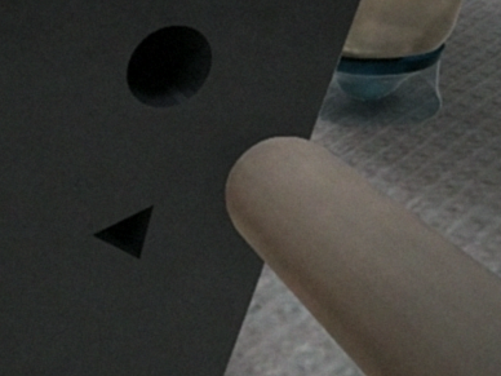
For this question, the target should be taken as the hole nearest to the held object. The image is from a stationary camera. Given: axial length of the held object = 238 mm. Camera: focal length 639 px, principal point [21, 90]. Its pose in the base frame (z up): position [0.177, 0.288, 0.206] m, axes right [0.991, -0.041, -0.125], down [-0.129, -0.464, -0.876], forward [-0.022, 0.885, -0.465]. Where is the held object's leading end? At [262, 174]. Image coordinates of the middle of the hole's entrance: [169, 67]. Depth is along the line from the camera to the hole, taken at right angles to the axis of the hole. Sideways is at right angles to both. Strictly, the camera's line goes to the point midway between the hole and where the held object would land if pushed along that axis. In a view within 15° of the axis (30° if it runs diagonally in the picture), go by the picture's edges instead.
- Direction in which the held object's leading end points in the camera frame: [-0.23, -0.38, 0.89]
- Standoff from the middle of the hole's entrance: 32.4 mm
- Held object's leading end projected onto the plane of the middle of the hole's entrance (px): [160, 74]
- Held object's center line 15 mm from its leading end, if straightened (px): [337, 246]
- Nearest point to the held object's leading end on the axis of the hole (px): [275, 164]

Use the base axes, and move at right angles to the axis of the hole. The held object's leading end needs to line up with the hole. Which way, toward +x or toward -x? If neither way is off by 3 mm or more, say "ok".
ok

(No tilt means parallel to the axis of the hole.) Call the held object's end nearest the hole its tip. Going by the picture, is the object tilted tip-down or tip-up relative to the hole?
tip-down

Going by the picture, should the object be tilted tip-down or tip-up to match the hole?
tip-up

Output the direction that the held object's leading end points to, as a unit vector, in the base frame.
[-0.20, 0.98, -0.05]

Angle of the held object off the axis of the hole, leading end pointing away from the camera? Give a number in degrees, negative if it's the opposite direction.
2.1

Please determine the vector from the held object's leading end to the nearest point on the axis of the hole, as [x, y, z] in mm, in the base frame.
[1.7, 0.3, 1.0]

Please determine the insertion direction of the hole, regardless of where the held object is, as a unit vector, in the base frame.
[-0.19, 0.98, 0.00]
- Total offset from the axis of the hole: 2.0 mm
